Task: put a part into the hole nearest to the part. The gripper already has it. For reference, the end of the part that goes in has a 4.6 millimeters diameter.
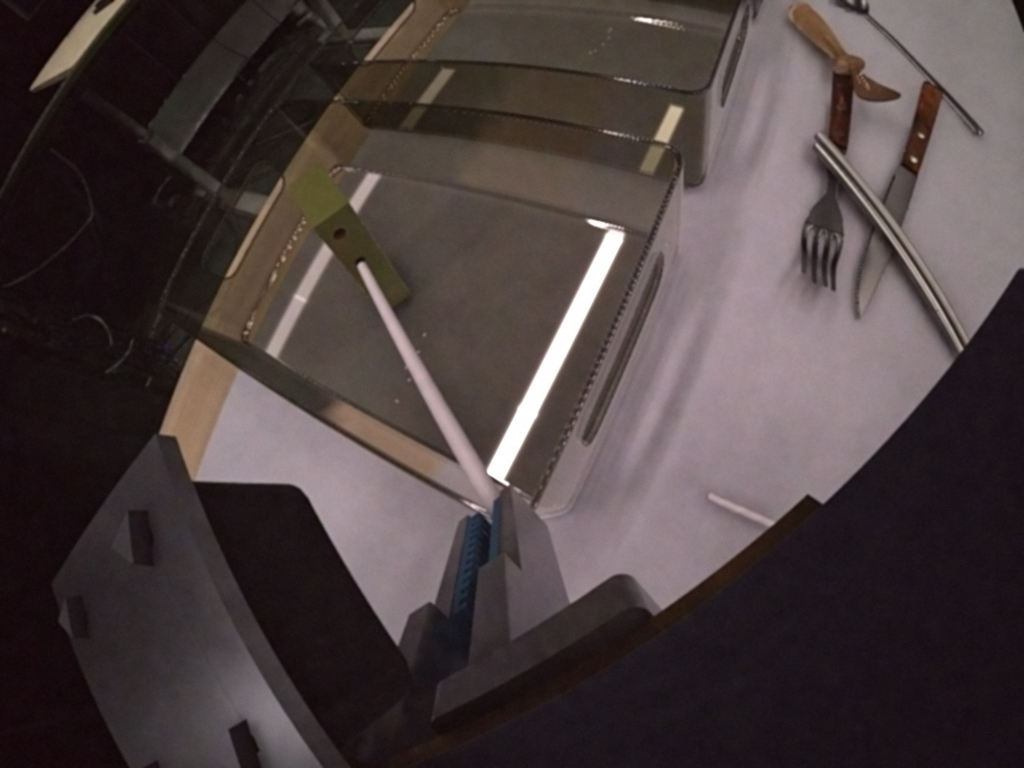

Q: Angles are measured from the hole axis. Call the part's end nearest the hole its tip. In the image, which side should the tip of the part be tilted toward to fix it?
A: Left
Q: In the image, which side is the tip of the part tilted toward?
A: Right
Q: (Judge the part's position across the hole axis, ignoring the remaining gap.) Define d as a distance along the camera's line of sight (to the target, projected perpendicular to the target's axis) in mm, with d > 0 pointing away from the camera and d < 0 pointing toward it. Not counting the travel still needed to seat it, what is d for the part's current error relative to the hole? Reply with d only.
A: 3.5
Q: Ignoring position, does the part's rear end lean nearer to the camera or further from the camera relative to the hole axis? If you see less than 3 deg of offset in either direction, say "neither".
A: Nearer
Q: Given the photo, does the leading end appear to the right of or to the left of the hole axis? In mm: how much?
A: Right, 0.6 mm
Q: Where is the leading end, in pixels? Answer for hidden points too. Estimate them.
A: [361, 265]
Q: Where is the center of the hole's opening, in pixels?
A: [339, 233]
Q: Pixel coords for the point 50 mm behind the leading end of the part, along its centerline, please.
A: [400, 339]
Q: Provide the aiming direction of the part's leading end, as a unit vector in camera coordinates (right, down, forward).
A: [-0.49, -0.71, 0.51]
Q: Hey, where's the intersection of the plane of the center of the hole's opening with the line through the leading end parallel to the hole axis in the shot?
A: [343, 237]
